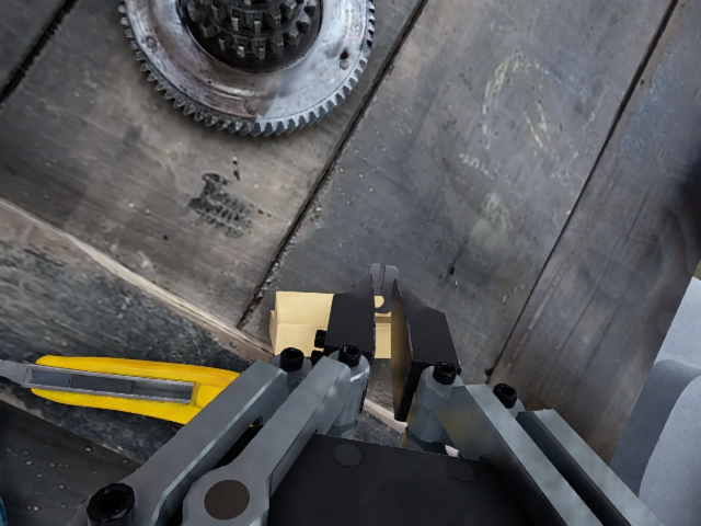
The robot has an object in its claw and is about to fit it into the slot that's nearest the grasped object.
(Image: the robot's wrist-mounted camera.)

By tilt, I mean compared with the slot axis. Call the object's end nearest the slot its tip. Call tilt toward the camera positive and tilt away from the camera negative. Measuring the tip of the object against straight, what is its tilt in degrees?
+6°
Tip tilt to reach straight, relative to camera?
6° away from the camera.
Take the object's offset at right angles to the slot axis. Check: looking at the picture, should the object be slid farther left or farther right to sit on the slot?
Farther right
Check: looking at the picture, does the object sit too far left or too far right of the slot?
Too far left
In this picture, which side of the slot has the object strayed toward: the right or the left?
It has strayed toward the left.
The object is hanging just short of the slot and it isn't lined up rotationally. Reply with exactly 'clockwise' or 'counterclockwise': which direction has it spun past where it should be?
clockwise
